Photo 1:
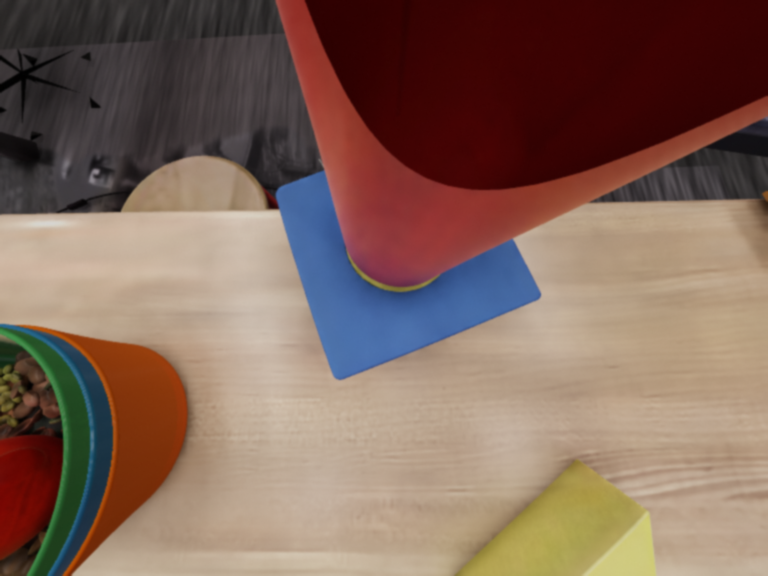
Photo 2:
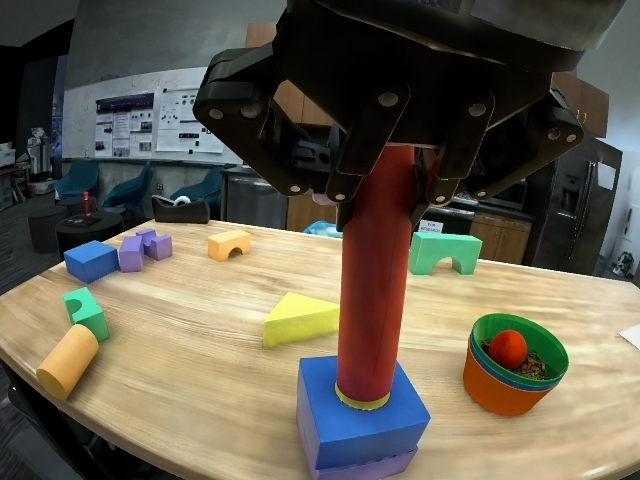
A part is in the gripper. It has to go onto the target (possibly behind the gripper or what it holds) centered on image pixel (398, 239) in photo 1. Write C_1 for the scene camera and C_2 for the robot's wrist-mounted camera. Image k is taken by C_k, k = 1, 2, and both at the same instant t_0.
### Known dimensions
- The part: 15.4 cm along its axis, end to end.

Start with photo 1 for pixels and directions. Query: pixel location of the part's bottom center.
[399, 232]
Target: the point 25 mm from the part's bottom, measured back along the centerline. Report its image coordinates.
[415, 190]
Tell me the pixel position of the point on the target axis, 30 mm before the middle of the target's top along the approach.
[403, 186]
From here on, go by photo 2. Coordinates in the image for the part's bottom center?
[364, 383]
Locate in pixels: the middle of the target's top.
[362, 388]
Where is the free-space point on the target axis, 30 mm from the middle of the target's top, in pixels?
[371, 356]
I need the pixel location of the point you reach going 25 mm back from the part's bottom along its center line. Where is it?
[367, 354]
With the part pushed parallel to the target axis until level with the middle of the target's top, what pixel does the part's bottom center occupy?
[362, 388]
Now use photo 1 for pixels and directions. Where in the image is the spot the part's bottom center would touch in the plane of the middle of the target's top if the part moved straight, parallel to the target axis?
[398, 239]
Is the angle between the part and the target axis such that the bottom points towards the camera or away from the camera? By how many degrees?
3° away
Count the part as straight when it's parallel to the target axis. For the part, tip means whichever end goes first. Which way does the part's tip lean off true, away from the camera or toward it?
Away
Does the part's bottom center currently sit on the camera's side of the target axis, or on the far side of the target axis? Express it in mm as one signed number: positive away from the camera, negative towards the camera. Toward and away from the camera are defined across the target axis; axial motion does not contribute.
0
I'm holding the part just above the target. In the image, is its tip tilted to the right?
No
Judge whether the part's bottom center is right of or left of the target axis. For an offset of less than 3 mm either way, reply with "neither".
neither
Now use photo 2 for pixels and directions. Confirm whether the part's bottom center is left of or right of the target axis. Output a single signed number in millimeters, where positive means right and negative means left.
0
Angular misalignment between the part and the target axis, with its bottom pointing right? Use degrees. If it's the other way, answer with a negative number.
6
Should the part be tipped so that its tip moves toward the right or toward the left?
Its tip should move toward the left.
